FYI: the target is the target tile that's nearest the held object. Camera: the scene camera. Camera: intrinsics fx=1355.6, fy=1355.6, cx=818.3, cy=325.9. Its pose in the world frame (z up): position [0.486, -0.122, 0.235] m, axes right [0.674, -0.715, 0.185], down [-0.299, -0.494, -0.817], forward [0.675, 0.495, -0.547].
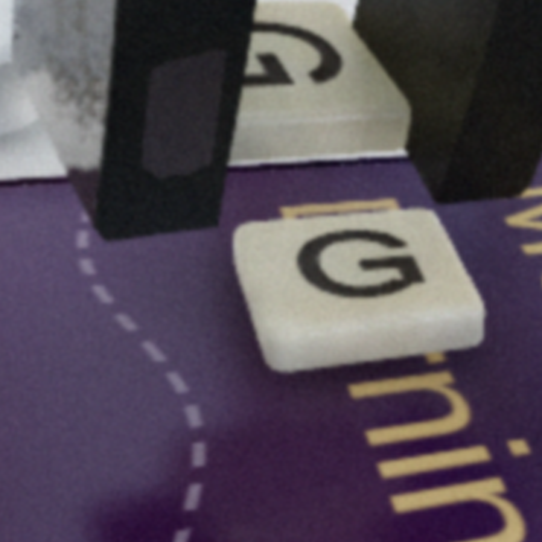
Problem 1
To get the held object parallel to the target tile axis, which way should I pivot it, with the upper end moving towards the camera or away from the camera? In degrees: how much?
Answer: Away, 5°

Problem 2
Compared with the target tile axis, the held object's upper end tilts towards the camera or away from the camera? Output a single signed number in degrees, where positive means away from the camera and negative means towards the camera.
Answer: -5

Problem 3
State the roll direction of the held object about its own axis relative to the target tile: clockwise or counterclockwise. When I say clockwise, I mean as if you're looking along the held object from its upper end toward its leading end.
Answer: Counterclockwise

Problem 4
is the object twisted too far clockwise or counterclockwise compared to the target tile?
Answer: counterclockwise

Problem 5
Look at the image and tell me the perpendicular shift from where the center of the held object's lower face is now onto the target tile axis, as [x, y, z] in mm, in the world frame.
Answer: [5.0, -6.4, 0.0]

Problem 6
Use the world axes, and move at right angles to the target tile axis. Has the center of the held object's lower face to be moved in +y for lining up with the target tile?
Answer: No

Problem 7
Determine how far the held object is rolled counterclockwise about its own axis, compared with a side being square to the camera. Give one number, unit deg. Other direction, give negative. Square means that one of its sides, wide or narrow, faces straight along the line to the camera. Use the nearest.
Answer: 20
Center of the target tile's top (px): (358, 263)
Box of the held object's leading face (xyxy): [114, 37, 414, 168]
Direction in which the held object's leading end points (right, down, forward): [-0.31, 0.76, 0.57]
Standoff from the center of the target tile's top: 15 mm

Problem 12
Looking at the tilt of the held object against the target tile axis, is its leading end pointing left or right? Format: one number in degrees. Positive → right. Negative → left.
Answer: -6

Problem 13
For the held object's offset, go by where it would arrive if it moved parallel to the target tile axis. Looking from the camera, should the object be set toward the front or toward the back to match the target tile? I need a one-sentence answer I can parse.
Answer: It should be set toward the front.
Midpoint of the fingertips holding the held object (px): (291, 134)

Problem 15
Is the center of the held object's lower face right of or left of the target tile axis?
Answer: Left
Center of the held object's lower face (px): (265, 96)

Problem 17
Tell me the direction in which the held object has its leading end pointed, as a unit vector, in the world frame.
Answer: [-0.05, 0.13, -0.99]

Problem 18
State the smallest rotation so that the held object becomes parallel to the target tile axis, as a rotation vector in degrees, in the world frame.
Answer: [-7, -3, 0]
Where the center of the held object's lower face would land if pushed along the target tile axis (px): (271, 245)
